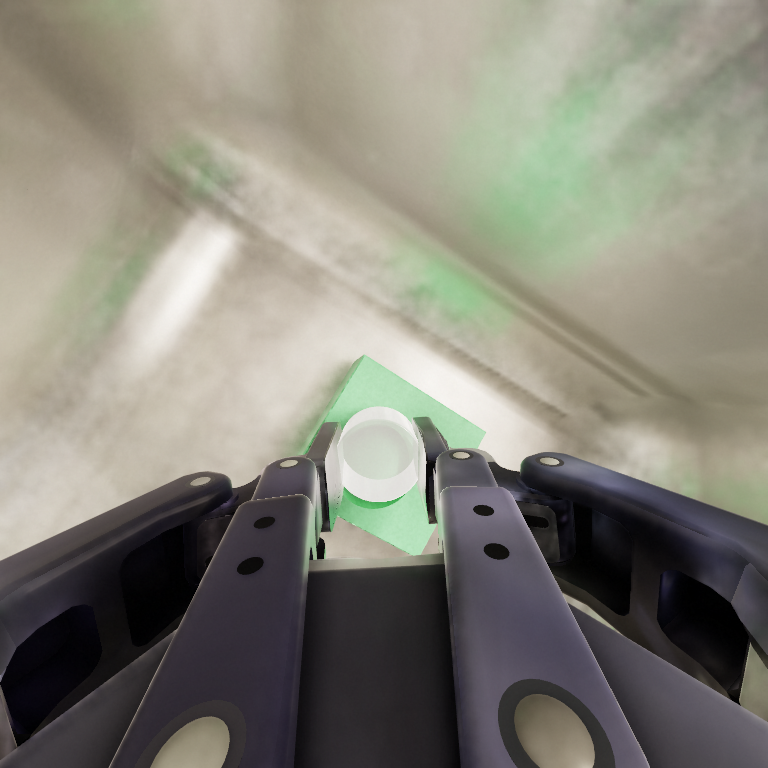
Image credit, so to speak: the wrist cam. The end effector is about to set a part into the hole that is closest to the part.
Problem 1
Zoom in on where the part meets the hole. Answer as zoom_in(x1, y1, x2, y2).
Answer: zoom_in(260, 390, 500, 630)
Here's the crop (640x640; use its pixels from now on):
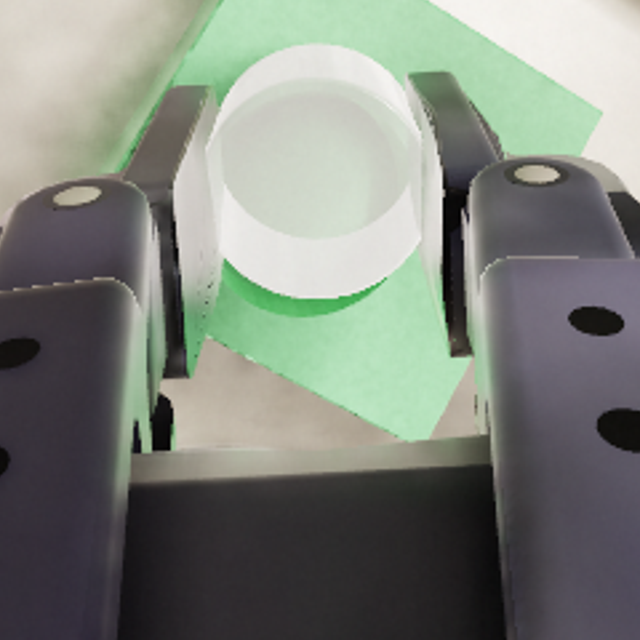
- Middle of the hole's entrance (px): (310, 203)
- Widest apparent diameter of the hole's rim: 229 px
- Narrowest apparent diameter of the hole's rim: 216 px
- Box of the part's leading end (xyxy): [215, 44, 417, 238]
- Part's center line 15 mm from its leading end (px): (316, 183)
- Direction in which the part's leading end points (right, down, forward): [-0.01, -0.16, 0.99]
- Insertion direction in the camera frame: [-0.21, 0.02, 0.98]
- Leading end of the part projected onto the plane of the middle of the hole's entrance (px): (310, 138)
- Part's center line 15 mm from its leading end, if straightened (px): (339, 161)
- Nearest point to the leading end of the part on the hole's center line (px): (317, 211)

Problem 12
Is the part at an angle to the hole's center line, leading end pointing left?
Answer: No

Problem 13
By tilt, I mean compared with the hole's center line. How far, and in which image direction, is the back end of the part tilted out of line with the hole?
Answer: 11° to the left

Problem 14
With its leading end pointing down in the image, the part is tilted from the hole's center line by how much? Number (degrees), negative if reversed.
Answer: -11

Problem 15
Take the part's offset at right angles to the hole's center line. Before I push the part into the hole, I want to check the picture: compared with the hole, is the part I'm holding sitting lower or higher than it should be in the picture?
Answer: higher
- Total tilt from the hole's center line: 16°
